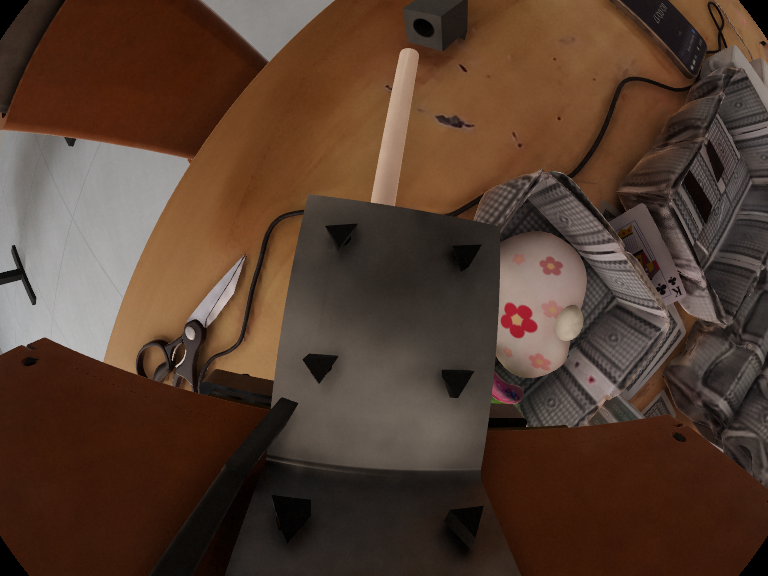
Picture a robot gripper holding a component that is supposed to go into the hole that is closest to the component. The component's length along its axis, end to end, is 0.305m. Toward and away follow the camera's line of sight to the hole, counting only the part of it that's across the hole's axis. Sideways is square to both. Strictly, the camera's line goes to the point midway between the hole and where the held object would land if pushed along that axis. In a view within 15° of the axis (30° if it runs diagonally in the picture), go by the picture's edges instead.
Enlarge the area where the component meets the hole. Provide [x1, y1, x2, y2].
[320, 0, 470, 150]
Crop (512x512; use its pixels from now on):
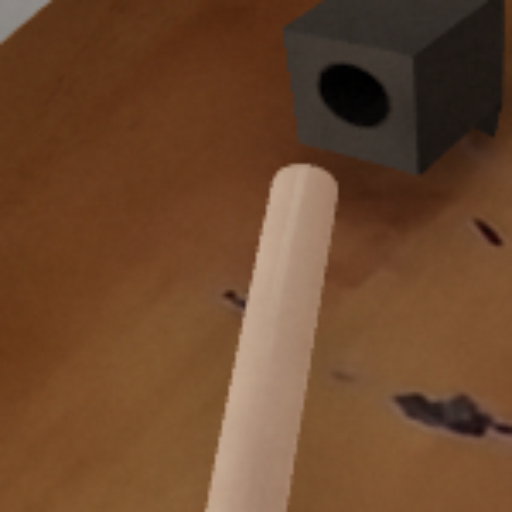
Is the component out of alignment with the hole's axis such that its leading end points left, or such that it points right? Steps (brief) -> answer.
Leading end at (305, 186)
50 mm back along its center line: (273, 413)
If it were straight, that would be at (122, 361)
The difference has a component of 139.5 px right
At about 6.74 px/mm, that's 139.5 / 6.74 = 20.7 mm
Its rear end leans asin(20.7 / 50) = 24° that way, so its leading end points left
Answer: left
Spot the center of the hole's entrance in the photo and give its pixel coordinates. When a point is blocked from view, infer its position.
(353, 95)
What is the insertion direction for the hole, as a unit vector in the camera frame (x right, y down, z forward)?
[0.56, -0.82, 0.10]
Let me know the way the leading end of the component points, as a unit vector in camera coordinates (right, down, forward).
[0.13, -0.99, 0.07]
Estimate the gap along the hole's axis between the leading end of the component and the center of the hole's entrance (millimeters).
29.4
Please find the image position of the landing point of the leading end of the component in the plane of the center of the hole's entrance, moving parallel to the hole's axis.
(391, 111)
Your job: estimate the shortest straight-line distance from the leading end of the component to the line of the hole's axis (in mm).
8.0
